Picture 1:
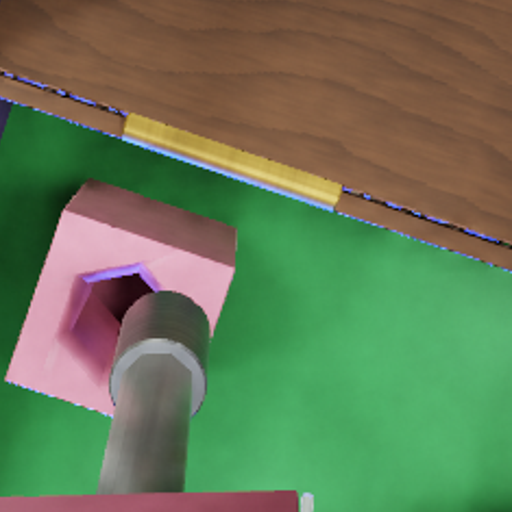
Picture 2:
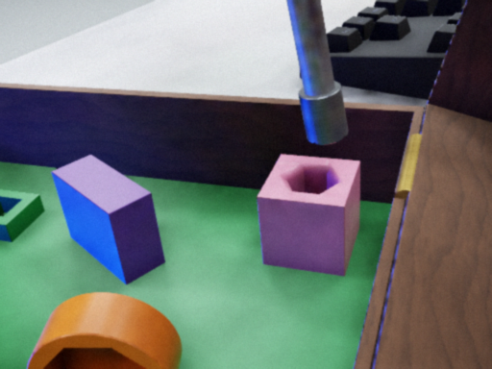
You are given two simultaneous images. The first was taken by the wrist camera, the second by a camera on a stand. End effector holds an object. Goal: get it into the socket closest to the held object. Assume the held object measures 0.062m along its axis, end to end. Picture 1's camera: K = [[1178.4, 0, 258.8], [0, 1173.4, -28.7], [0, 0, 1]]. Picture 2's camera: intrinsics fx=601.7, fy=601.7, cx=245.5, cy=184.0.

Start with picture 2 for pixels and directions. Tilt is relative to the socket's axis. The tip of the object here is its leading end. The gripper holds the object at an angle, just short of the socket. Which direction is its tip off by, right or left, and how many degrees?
Right, 8 degrees

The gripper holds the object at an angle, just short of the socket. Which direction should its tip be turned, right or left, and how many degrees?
Left, 8 degrees

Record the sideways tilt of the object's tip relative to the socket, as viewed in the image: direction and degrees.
Right, 8°

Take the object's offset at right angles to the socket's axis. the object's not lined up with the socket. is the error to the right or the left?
to the right

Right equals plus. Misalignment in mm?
5.4 mm

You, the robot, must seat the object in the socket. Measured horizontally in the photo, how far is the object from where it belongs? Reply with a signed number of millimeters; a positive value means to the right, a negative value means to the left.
+5.4 mm

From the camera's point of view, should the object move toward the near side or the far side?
Toward the far side.

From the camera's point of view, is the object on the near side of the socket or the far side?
The near side.
